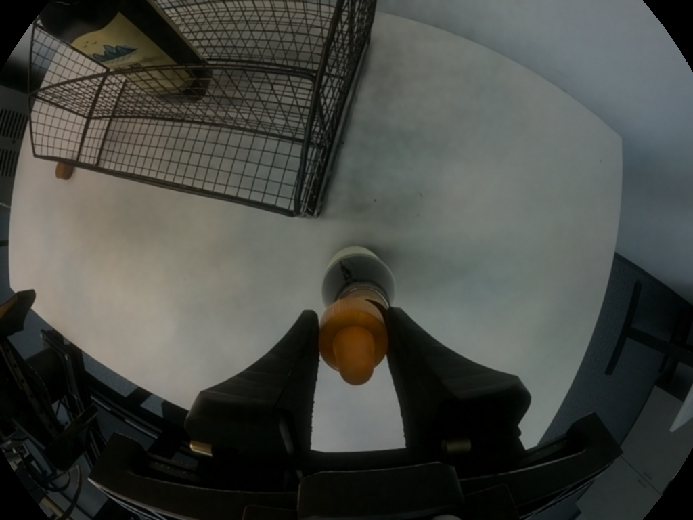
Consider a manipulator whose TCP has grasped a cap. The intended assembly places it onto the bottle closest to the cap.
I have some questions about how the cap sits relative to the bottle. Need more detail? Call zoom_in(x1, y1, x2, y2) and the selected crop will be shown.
zoom_in(280, 250, 430, 400)
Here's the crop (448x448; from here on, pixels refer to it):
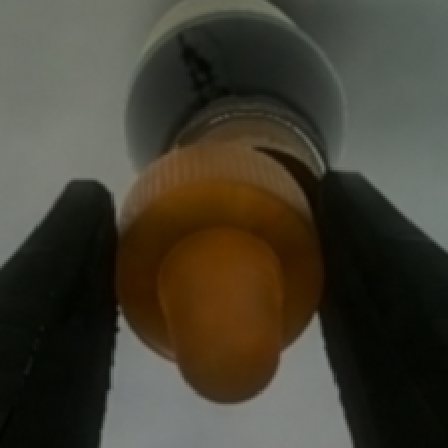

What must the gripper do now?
Shift the cap 6.8 mm right. Then push it straight on.

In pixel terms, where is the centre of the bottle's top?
[255, 220]

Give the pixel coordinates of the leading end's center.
[214, 235]

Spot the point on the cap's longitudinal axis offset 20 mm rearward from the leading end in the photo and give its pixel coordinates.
[220, 284]

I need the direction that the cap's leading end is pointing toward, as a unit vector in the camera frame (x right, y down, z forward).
[-0.02, -0.10, 1.00]

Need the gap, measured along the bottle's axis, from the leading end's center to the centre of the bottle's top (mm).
3.9

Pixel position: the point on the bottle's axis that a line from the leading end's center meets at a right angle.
[256, 228]

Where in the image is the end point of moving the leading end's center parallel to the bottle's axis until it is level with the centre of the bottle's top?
[214, 226]

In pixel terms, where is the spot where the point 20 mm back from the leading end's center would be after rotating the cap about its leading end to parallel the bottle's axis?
[218, 287]
